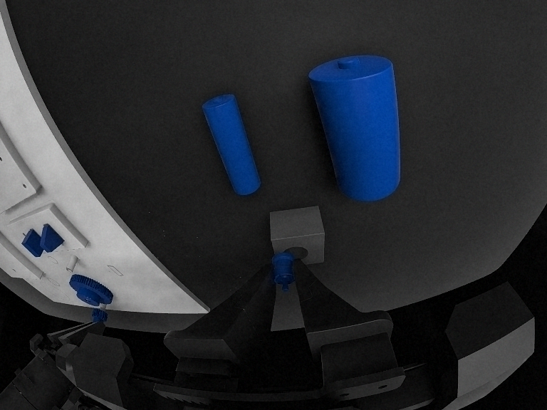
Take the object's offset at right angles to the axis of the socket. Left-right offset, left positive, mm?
7.5 mm

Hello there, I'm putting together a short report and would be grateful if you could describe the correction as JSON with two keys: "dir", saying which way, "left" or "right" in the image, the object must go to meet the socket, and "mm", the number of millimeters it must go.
{"dir": "right", "mm": 7.5}

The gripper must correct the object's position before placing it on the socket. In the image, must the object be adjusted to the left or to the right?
To the right
